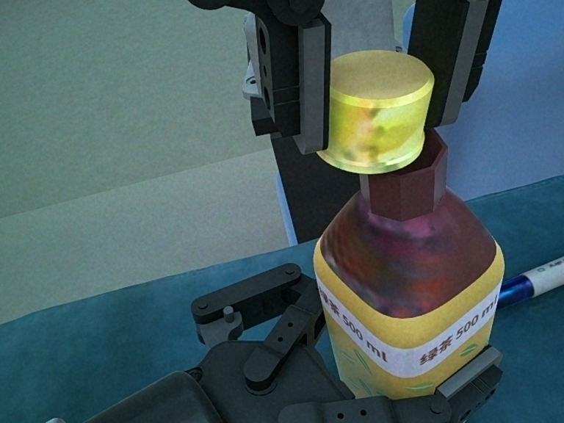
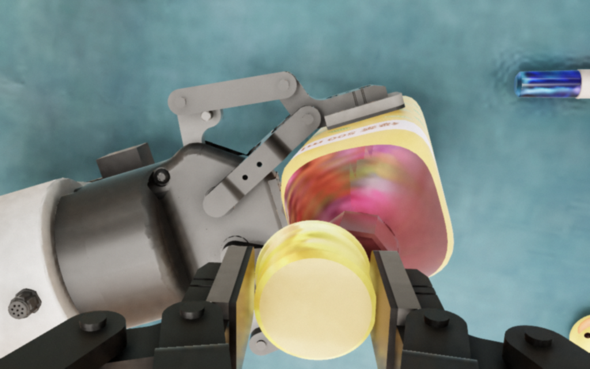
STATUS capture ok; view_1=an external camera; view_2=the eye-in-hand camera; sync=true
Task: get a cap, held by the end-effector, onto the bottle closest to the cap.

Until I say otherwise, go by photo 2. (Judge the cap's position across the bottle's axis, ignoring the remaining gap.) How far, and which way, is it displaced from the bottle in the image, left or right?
10 mm left
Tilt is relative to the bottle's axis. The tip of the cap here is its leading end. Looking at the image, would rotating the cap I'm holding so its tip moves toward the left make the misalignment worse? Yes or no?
Yes
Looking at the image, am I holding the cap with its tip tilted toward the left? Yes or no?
Yes
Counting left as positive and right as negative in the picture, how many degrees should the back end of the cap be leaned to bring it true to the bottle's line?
9°
